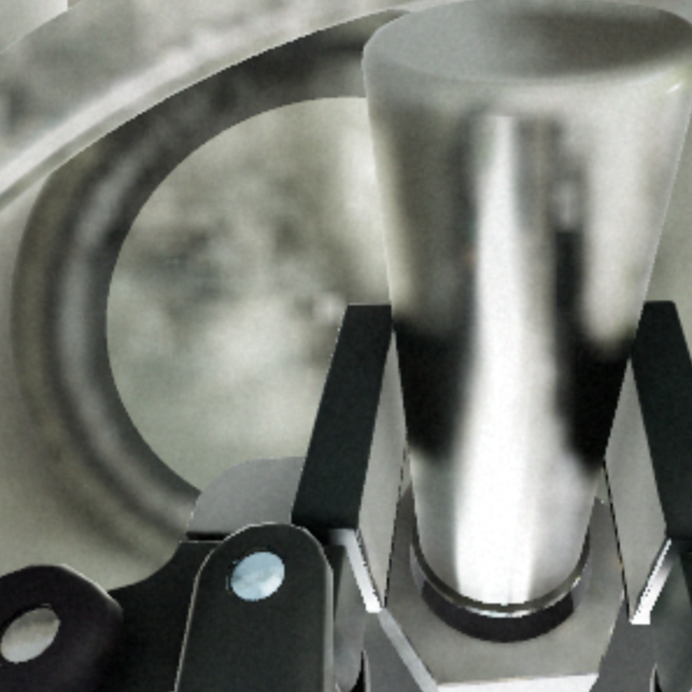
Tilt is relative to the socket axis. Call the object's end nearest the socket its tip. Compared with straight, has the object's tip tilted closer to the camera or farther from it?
Closer to the camera.
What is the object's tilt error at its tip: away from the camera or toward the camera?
The tip is off by 6° toward the camera.
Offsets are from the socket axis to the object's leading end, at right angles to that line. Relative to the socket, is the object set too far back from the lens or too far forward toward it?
Too far back from the lens, 1.5 mm.
